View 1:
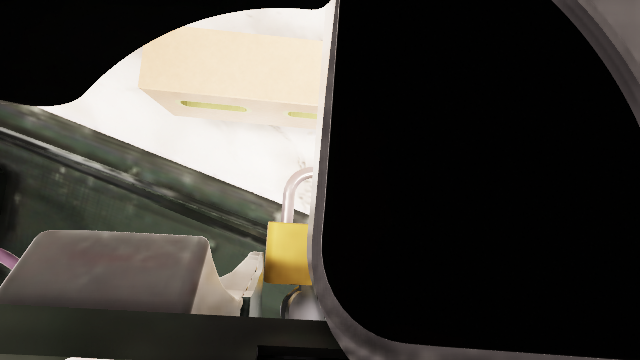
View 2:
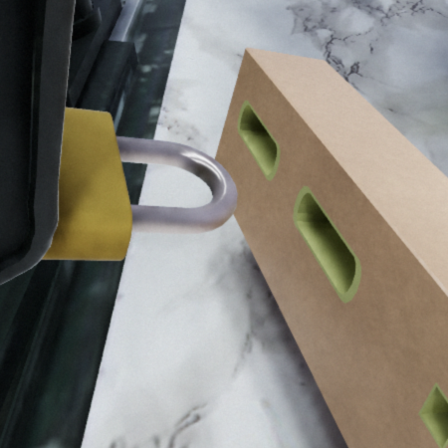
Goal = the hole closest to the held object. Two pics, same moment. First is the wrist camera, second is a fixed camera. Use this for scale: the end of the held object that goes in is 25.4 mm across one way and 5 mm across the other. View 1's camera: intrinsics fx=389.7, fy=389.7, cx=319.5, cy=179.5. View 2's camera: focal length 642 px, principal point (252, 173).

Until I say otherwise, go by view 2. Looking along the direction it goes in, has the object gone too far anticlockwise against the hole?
No

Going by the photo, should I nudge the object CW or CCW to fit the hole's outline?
Nudge it 8° CCW.

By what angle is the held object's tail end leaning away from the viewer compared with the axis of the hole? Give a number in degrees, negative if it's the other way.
-1

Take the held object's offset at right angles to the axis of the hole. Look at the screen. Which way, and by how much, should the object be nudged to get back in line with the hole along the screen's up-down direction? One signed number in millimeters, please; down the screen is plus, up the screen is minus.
+10 mm

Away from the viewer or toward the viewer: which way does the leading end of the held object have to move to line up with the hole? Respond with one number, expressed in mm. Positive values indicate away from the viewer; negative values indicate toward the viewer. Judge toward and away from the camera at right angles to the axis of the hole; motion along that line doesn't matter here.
6

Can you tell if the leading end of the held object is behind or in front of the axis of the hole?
In front

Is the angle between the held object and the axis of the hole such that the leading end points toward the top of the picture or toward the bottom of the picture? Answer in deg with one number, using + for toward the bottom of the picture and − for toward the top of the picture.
0

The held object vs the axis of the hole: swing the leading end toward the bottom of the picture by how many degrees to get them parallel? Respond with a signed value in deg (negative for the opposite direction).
0

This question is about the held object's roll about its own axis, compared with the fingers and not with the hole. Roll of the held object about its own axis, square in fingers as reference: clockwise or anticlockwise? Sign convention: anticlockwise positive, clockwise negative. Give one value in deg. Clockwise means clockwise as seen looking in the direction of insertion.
-7
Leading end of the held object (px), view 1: (315, 166)
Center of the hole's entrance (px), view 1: (319, 116)
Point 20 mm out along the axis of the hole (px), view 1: (316, 159)
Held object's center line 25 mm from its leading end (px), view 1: (310, 225)
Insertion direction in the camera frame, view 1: [0.09, -0.99, 0.10]
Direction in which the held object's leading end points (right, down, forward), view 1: [0.07, -0.99, 0.11]
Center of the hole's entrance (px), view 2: (323, 240)
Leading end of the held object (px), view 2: (234, 189)
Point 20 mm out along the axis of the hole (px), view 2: (242, 237)
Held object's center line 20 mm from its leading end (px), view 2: (138, 182)
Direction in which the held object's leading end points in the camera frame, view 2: [0.91, 0.08, 0.42]
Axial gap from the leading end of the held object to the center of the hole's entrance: 25 mm
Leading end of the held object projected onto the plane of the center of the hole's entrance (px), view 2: (339, 197)
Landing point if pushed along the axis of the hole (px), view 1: (320, 110)
